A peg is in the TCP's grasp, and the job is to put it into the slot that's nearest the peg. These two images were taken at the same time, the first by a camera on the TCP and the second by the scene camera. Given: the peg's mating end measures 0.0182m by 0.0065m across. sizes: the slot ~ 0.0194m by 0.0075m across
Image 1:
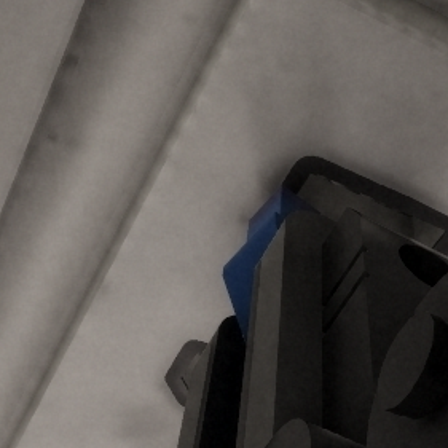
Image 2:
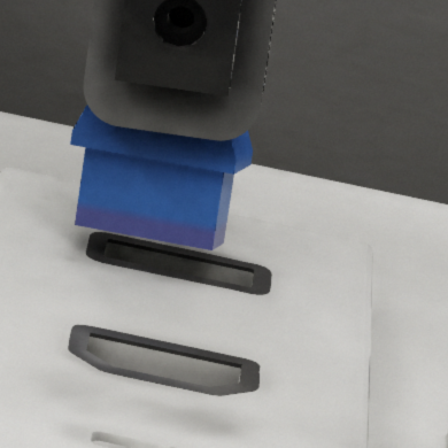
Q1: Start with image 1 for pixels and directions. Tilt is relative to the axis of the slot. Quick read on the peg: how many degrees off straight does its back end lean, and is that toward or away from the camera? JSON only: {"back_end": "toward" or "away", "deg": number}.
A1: {"back_end": "toward", "deg": 9.0}

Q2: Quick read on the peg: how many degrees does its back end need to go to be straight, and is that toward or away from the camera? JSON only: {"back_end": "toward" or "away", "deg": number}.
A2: {"back_end": "away", "deg": 9.0}

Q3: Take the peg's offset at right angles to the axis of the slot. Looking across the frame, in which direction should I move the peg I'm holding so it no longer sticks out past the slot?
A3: To the right.

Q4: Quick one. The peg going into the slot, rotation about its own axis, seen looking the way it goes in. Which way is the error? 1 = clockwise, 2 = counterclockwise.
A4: 1
